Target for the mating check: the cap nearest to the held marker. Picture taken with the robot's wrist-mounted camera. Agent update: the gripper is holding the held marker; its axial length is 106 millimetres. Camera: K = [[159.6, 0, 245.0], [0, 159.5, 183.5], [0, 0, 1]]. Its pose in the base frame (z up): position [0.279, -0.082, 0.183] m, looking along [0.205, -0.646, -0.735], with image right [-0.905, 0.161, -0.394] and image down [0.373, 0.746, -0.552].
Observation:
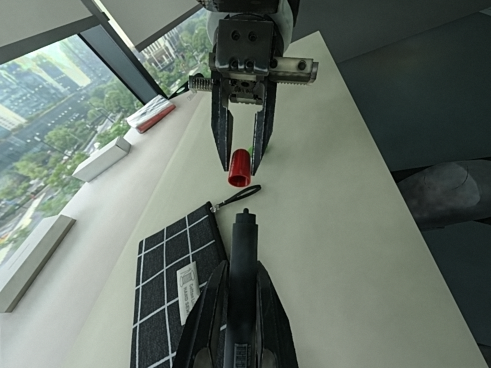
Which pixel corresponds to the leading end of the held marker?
(246, 207)
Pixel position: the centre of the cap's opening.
(239, 181)
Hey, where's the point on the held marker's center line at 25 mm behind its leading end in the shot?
(244, 242)
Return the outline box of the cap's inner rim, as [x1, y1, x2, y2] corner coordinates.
[229, 175, 249, 186]
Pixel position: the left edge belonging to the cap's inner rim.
(229, 180)
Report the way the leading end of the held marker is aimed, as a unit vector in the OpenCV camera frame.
[0.04, -0.94, 0.33]
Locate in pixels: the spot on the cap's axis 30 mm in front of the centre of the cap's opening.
(236, 214)
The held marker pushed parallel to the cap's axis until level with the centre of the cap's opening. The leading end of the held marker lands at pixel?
(247, 181)
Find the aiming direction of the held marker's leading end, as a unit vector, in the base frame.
[-0.32, -0.91, 0.26]
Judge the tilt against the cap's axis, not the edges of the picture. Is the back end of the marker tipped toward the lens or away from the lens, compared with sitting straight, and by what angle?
Away from the lens, 15°
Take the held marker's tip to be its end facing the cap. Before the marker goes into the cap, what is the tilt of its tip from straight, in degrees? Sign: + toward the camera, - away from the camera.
+15°
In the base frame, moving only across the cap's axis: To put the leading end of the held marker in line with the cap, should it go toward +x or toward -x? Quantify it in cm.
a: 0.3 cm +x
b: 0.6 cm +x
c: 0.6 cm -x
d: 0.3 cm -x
b
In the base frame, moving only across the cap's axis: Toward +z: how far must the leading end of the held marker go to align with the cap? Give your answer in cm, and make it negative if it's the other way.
+0.3
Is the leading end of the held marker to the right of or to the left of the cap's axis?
right
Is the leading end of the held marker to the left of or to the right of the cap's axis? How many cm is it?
0.7 cm right
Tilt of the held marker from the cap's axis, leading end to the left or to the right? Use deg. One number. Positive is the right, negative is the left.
-1
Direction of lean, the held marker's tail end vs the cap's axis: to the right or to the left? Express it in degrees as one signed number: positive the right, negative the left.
+1
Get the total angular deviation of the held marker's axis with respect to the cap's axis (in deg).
15
